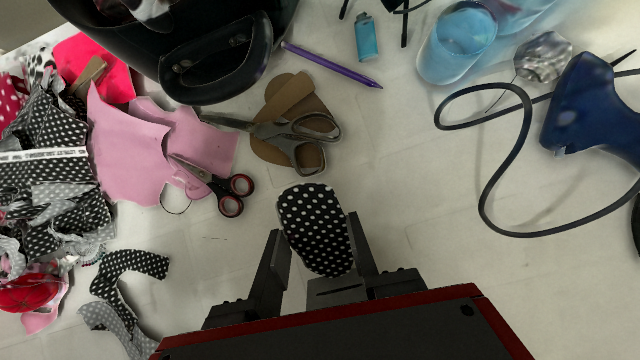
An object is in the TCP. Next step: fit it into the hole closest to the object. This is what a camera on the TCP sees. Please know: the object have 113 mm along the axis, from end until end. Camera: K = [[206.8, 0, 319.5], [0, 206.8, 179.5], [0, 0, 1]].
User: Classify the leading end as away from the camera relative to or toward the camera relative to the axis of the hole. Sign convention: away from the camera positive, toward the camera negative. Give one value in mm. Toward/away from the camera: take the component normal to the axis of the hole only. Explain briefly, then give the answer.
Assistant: Leading end at (336, 277), hole at (338, 290)
Gap along the axis ≈ 10.2 mm
Pushed straight in, it lands at (339, 283)
Its miss has a component of 5.1 px away from the camera
Scale that way ≈ 0.9 px/mm
Offset = 5.1 / 0.9 = 5.7 mm
Answer: 5.7
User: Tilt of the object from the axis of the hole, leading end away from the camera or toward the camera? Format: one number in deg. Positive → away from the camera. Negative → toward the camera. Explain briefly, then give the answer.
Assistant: If it were straight, the object would be seen about 41° from end-on
It's seen about 34° from end-on
Its tail end leans 41 - 34 = 7° toward the camera, so its leading end points away from the camera
Answer: 7
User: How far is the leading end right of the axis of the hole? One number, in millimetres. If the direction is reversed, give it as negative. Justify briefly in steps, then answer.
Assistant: Leading end at (336, 277), hole at (338, 290)
Gap along the axis ≈ 10.2 mm
Pushed straight in, it lands at (339, 283)
Its miss has a component of 2.9 px right
Scale that way ≈ 1.04 px/mm
Offset = 2.9 / 1.04 = 2.8 mm
Answer: 2.8
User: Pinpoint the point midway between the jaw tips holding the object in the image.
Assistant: (317, 234)
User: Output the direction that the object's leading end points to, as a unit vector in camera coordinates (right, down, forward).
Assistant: [0.27, 0.81, 0.52]
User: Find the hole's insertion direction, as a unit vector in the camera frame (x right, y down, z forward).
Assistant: [0.34, 0.84, 0.42]
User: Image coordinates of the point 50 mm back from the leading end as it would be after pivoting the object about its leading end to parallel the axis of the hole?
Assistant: (318, 239)
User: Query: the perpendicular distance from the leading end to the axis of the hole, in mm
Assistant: 6.3 mm
